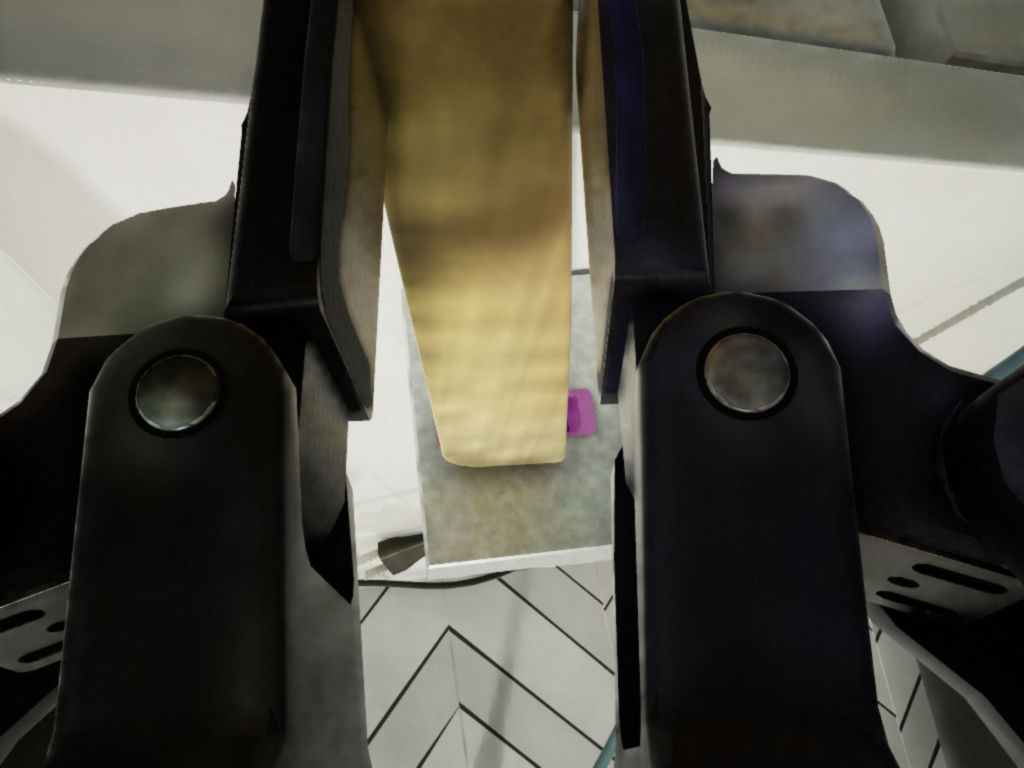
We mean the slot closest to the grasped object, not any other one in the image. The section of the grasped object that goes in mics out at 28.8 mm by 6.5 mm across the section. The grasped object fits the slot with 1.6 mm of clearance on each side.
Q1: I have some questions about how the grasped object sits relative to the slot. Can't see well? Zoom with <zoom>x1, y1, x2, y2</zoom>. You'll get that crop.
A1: <zoom>330, 270, 670, 610</zoom>
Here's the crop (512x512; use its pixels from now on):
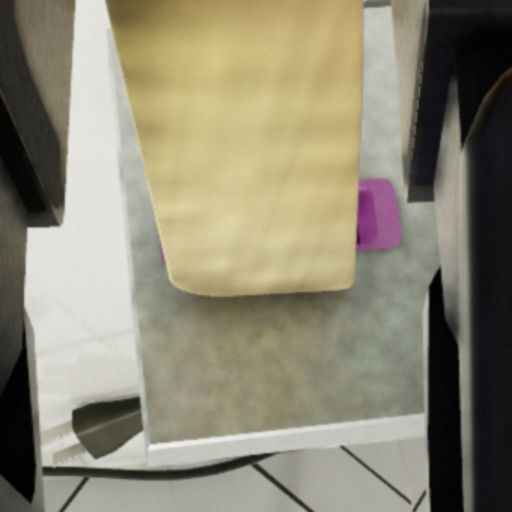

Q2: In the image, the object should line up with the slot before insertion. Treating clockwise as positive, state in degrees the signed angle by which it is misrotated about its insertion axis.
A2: +5°

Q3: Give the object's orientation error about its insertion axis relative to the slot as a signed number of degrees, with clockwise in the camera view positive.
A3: 5°

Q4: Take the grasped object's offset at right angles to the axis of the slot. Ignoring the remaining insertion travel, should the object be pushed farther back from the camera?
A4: Yes.

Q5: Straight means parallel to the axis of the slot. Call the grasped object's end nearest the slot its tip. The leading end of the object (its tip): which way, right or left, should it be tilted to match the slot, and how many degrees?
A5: Left, 5°

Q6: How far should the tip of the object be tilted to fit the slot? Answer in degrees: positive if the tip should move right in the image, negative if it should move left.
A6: -5°

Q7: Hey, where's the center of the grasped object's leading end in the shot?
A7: (260, 277)

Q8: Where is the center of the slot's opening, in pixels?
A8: (279, 222)

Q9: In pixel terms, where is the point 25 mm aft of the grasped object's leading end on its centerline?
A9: (259, 232)

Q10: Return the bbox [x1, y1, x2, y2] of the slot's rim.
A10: [178, 185, 380, 261]

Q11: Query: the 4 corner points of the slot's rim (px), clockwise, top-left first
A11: (178, 203), (371, 185), (380, 241), (185, 261)

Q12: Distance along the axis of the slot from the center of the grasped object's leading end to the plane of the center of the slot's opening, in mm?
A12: 0.8 mm

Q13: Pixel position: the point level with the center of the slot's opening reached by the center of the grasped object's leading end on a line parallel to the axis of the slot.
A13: (260, 278)

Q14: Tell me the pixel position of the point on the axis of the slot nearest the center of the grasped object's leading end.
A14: (280, 221)

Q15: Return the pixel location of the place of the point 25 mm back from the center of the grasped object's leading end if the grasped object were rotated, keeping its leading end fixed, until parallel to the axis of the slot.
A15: (274, 233)
